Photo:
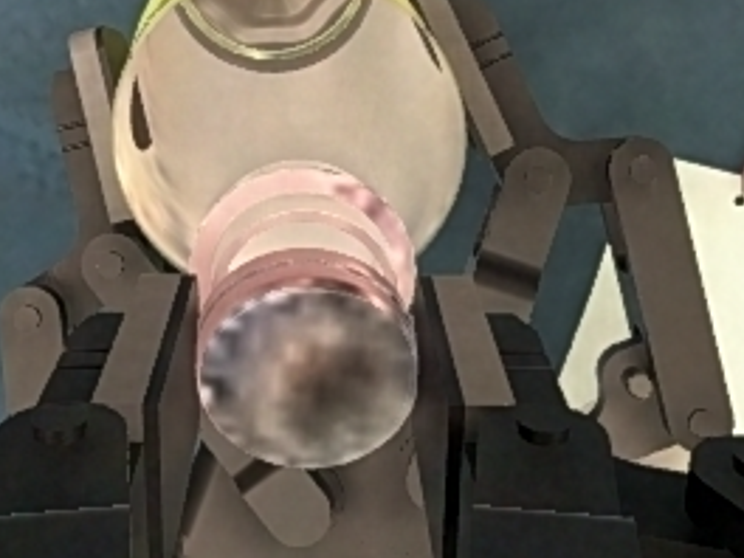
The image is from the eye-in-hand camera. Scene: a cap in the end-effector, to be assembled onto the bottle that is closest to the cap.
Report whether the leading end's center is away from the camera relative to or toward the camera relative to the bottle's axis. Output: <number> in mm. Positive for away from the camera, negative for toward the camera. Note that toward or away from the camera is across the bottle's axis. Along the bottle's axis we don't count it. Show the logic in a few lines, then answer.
Leading end at [305, 344], bottle at [305, 298]
Gap along the axis ≈ 5.5 mm
Pushed straight on, it lands at [306, 325]
Its miss has a component of 26.5 px away from the camera
Scale that way ≈ 6.87 px/mm
Offset = 26.5 / 6.87 = 3.9 mm
=> 3.9
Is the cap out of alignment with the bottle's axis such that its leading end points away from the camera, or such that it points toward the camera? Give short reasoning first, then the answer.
Leading end at [305, 344]
10 mm back along its center line: [304, 388]
If it were straight, that would be at [304, 381]
The difference has a component of 6.5 px away from the camera
At about 7.34 px/mm, that's 6.5 / 7.34 = 0.9 mm
Its back end leans asin(0.9 / 10) = 5° that way, so its leading end points toward the camera
=> toward
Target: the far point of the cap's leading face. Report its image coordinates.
[301, 435]
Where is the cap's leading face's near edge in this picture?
[309, 246]
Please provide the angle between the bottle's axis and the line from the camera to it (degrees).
25°
